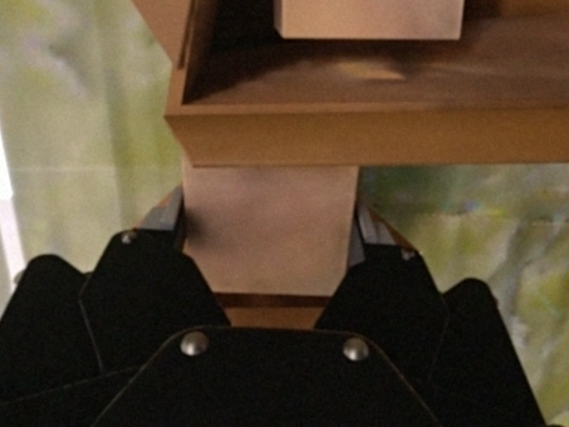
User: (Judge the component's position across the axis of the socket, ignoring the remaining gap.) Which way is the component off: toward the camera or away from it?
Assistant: Toward the camera, 4.9 mm.
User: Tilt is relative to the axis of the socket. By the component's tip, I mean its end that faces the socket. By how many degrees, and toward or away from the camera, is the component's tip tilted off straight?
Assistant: 8 degrees, toward the camera.
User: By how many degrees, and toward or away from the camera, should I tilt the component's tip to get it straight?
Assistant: 8 degrees, away from the camera.
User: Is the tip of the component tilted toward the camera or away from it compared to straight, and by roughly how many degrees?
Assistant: Toward the camera, 8°
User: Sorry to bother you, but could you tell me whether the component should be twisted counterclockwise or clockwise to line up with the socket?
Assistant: Counterclockwise
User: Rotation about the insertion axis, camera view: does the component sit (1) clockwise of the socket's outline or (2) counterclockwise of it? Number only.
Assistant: 1
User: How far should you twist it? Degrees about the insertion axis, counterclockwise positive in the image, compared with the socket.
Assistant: +3
